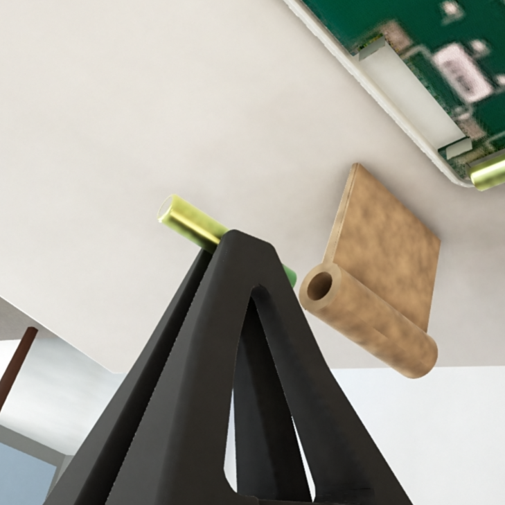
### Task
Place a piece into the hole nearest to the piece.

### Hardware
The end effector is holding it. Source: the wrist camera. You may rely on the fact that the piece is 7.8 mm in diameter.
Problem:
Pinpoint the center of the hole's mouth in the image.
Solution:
[319, 286]
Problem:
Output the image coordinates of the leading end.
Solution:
[290, 285]
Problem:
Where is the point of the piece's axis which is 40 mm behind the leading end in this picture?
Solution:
[170, 209]
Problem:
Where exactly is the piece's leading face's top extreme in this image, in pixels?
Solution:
[297, 273]
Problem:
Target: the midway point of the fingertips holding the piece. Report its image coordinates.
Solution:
[237, 243]
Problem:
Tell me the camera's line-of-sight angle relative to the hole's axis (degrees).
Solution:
50°
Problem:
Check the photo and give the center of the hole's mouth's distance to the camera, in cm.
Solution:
15.2 cm
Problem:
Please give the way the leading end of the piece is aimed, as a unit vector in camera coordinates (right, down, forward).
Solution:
[0.76, 0.51, 0.41]
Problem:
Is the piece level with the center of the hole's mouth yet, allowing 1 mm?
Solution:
no
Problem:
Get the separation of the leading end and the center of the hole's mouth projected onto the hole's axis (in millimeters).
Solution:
8.9 mm
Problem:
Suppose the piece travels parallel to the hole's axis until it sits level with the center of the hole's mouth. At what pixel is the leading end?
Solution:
[311, 299]
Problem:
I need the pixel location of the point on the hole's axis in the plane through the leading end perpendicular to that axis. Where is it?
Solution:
[298, 271]
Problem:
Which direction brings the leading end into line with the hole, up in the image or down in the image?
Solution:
up
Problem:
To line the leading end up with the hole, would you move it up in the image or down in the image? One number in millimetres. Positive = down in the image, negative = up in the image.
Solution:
-4.6
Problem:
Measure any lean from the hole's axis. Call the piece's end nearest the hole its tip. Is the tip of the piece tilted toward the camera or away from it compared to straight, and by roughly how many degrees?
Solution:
Toward the camera, 5°
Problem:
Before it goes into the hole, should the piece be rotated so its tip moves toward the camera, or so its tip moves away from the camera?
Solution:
It should be rotated so its tip moves away from the camera.
